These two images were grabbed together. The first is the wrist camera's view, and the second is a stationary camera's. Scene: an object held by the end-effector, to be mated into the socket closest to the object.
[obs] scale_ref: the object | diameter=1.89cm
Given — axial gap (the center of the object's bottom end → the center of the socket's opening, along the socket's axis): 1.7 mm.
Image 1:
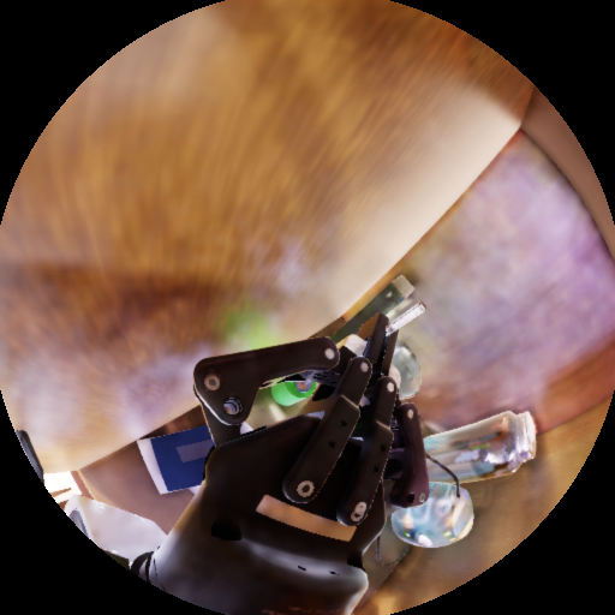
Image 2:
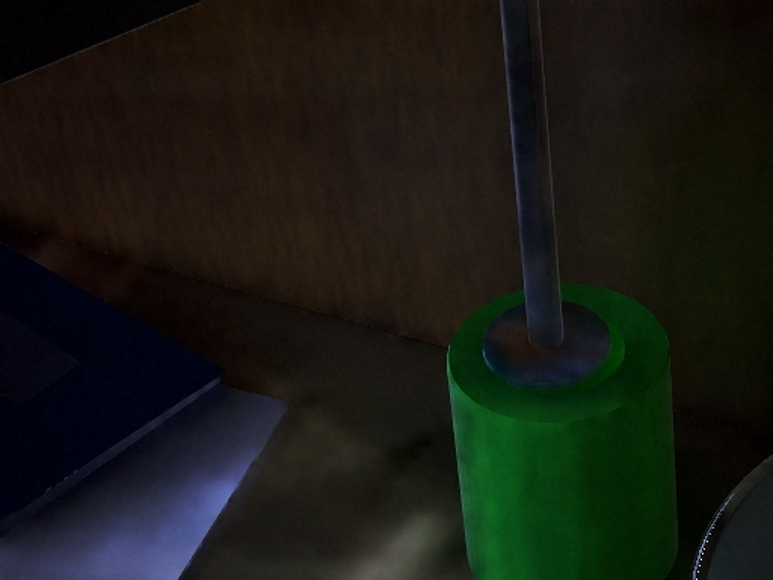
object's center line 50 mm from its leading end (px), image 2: [525, 71]
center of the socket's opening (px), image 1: [300, 381]
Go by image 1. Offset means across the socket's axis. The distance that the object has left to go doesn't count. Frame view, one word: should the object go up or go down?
up
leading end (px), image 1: [302, 382]
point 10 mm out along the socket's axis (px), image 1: [305, 378]
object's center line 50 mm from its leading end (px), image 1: [331, 365]
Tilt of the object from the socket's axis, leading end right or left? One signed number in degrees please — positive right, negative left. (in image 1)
-2
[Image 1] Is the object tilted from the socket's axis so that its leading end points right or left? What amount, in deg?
left, 2 degrees
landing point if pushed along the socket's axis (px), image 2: [547, 357]
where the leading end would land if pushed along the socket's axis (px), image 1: [301, 383]
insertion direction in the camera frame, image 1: [-0.44, 0.54, 0.71]
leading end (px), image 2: [547, 349]
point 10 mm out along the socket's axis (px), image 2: [553, 298]
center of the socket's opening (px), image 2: [557, 351]
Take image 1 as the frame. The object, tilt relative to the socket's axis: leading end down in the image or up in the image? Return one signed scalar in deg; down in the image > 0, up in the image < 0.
-1
